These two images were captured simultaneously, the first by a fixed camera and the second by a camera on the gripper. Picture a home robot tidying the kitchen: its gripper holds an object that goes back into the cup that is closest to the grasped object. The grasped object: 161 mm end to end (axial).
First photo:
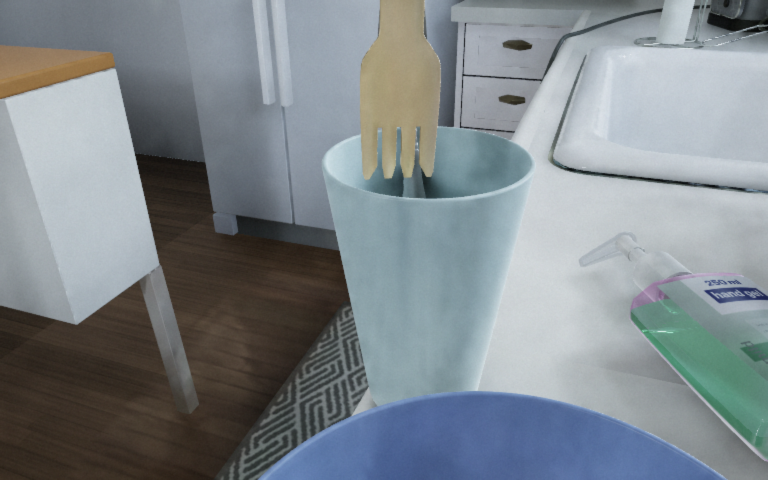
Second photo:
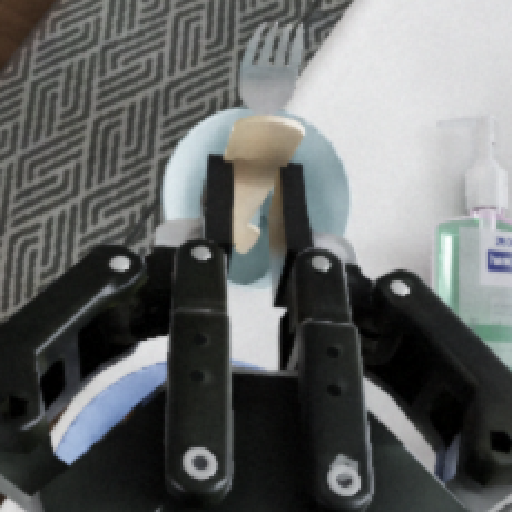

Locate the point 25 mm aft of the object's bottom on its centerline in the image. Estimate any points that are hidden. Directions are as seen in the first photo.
[399, 111]
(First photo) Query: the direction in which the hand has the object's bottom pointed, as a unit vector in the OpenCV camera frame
[-0.02, 0.89, 0.45]
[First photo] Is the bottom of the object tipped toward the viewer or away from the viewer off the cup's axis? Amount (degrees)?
1 degree toward
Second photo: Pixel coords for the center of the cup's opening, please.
[258, 195]
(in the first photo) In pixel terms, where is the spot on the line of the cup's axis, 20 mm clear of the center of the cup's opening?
[428, 110]
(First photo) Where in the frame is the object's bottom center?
[397, 177]
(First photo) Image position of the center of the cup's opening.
[427, 157]
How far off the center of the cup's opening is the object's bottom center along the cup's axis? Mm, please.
3 mm
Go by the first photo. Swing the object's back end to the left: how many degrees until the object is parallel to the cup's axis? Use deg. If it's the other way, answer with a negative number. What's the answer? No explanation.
2
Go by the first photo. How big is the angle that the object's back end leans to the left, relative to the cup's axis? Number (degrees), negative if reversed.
-2
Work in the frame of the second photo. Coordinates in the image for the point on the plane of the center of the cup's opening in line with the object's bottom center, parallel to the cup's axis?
[216, 250]
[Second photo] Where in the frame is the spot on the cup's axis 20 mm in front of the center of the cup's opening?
[263, 183]
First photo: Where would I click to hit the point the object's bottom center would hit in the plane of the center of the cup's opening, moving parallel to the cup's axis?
[397, 184]
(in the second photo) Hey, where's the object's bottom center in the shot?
[216, 248]
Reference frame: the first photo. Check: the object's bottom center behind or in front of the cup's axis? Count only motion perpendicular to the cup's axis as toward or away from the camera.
In front
